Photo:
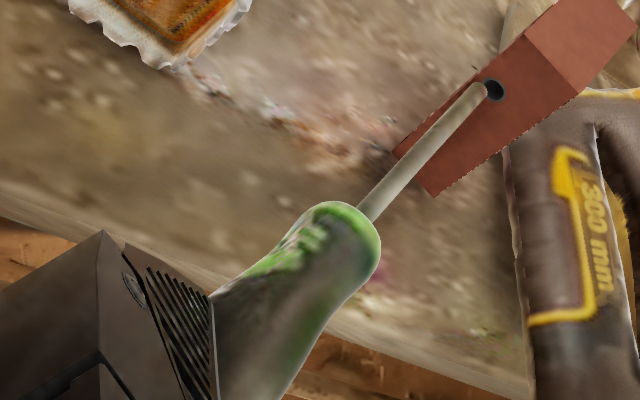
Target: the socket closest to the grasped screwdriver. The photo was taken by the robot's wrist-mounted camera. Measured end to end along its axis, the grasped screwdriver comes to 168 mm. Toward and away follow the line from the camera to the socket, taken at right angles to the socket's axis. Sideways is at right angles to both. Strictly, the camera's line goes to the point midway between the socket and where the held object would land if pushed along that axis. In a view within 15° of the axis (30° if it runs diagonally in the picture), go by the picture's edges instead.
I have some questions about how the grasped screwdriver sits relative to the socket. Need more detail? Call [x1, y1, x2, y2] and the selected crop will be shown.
[410, 40, 510, 140]
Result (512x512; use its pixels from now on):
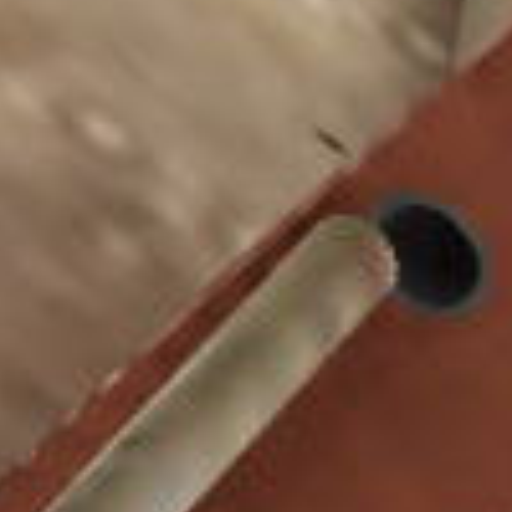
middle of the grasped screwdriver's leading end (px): [358, 252]
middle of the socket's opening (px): [427, 255]
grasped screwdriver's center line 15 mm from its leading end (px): [233, 378]
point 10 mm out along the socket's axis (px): [343, 339]
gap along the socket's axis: 2 mm
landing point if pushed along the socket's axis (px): [372, 238]
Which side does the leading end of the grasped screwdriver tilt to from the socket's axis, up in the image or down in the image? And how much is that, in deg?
1 deg up
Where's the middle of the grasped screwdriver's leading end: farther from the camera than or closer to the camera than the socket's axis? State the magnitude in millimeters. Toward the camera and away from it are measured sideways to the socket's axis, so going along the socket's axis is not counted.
2 mm farther
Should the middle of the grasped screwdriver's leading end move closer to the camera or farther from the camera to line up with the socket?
closer
